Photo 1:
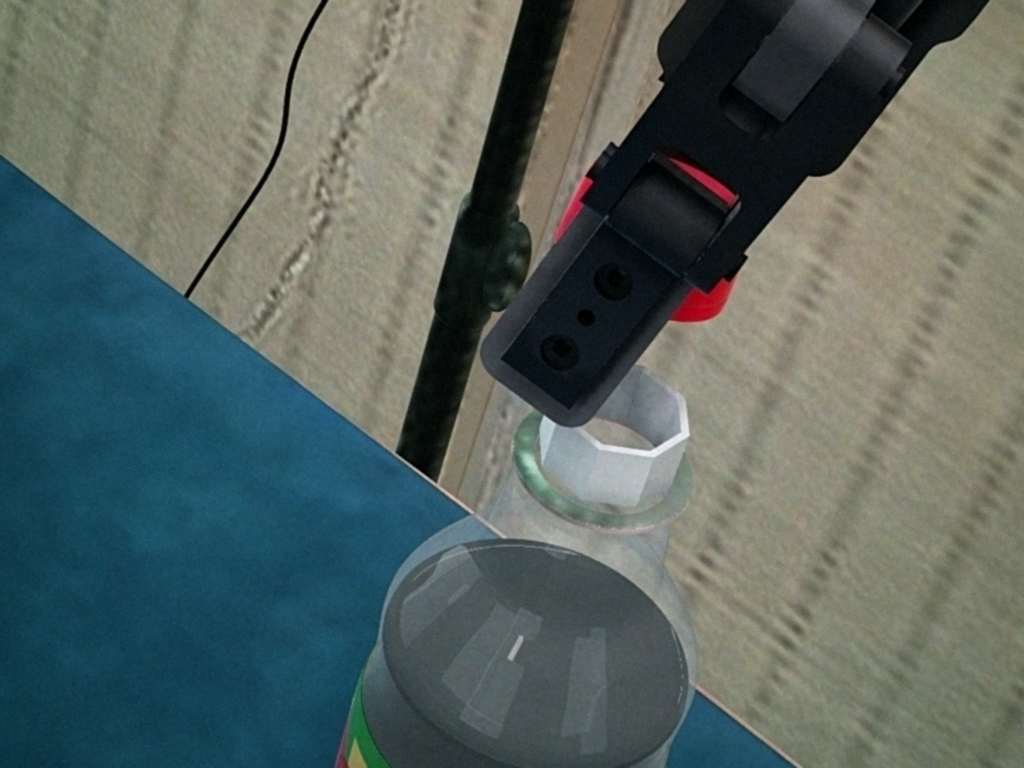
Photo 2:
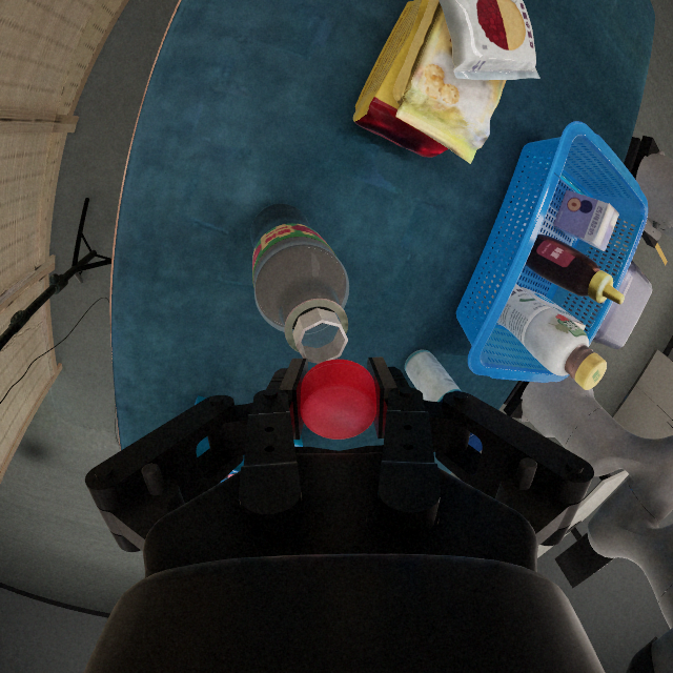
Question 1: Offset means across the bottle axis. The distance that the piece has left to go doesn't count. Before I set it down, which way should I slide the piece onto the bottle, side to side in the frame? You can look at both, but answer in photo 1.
Right
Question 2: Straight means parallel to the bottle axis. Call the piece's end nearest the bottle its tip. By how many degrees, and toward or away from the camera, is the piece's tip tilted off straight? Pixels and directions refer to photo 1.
13.1 degrees, toward the camera.
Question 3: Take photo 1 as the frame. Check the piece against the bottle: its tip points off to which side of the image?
Left
